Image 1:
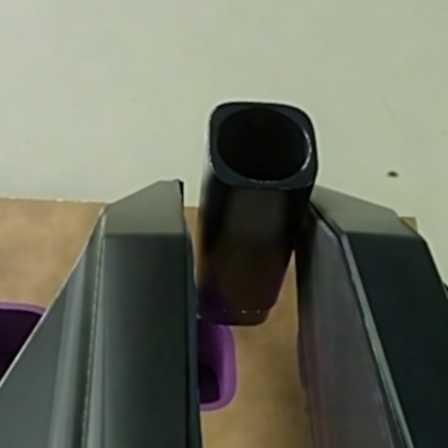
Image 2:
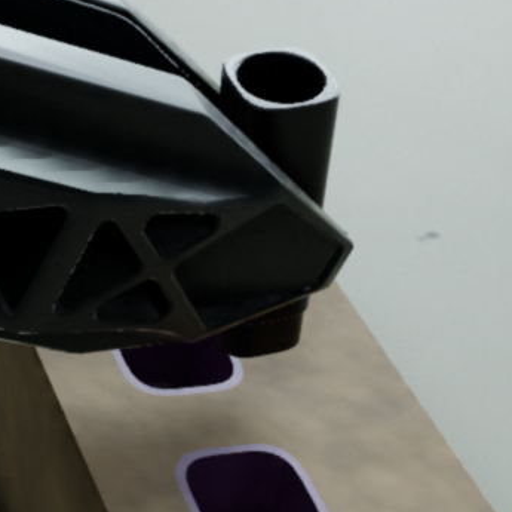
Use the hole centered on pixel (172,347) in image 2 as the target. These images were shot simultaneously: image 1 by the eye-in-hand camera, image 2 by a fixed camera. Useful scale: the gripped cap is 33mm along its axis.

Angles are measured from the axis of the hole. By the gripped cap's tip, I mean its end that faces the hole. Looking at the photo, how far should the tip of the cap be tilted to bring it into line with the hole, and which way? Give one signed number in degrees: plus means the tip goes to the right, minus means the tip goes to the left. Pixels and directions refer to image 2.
-6.4°

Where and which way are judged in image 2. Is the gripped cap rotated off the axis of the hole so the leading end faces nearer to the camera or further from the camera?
further

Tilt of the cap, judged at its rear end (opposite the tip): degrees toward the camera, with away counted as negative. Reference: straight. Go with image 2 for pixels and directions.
3.3°

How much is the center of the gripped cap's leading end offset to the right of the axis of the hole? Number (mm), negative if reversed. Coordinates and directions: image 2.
7.8

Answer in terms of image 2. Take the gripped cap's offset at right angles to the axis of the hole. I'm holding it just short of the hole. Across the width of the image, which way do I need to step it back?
To the left.

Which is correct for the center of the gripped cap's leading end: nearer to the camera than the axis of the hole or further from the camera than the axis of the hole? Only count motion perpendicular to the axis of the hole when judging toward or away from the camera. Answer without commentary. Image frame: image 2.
nearer

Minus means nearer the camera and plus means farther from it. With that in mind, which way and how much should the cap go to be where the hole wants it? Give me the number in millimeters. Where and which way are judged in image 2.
+2.5 mm
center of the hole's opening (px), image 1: (178, 358)
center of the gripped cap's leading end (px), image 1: (231, 293)
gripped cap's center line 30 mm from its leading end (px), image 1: (259, 160)
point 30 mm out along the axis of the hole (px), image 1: (195, 215)
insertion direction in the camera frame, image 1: [-0.04, 0.66, 0.75]
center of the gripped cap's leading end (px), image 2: (250, 328)
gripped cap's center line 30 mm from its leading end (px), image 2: (278, 102)
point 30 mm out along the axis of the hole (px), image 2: (226, 130)
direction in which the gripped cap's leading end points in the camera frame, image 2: [0.00, 0.87, 0.49]
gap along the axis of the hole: 7.7 mm
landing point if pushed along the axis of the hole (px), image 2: (235, 382)
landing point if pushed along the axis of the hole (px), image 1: (225, 325)

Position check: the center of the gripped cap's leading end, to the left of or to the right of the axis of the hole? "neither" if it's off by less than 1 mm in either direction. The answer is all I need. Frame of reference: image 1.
right

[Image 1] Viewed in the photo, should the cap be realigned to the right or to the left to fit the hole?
Left

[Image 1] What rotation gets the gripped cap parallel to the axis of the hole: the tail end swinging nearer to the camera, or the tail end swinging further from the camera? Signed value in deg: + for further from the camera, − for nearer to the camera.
7.1
